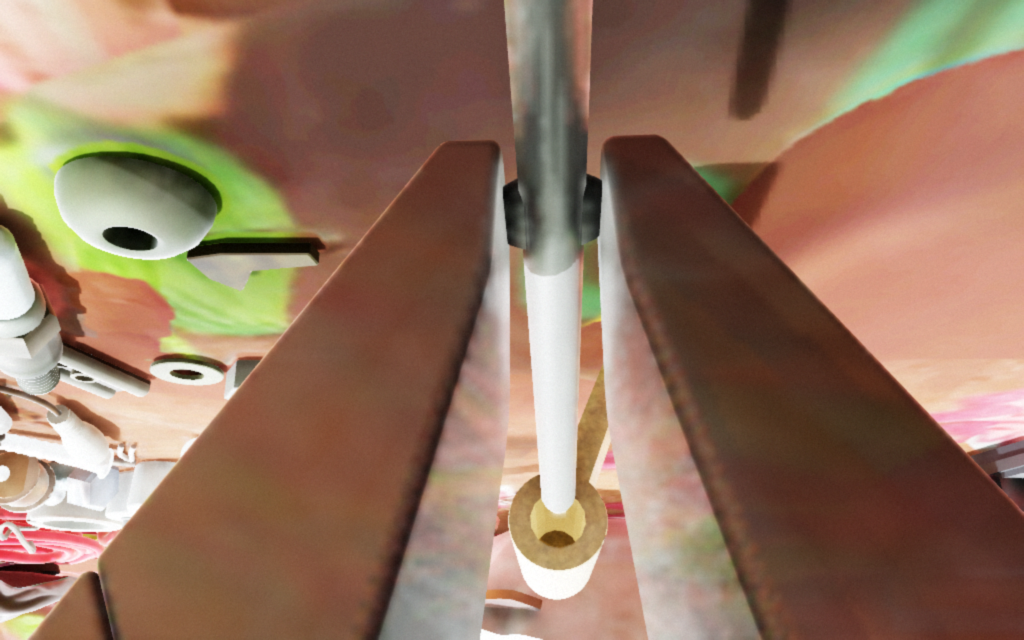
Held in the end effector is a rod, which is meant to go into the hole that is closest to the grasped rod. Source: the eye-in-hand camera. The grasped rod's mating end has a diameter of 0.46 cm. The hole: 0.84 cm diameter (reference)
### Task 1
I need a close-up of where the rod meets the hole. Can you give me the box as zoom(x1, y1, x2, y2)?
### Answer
zoom(480, 420, 640, 580)
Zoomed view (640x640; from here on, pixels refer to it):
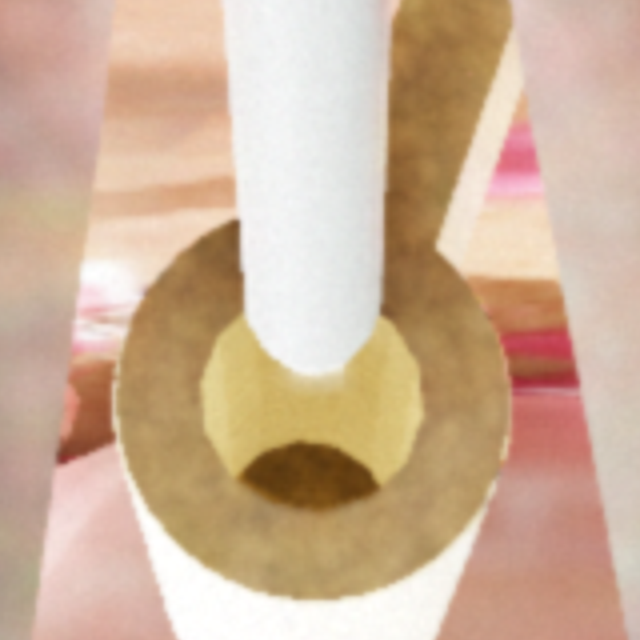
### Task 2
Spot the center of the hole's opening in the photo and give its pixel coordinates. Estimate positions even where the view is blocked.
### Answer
[311, 398]
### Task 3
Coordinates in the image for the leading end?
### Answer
[313, 336]
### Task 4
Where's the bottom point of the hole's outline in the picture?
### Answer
[314, 512]
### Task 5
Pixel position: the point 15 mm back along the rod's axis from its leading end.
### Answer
[310, 188]
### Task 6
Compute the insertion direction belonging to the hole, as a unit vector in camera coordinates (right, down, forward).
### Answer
[0.04, 0.38, 0.92]
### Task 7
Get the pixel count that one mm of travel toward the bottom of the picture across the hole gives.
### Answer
26.8
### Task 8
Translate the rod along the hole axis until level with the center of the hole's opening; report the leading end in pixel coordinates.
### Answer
[310, 396]
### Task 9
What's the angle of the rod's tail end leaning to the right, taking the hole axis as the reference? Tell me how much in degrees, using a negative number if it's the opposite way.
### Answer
-1
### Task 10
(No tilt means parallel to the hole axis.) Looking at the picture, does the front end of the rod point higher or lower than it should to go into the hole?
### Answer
lower
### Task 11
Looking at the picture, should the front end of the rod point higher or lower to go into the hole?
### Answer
higher
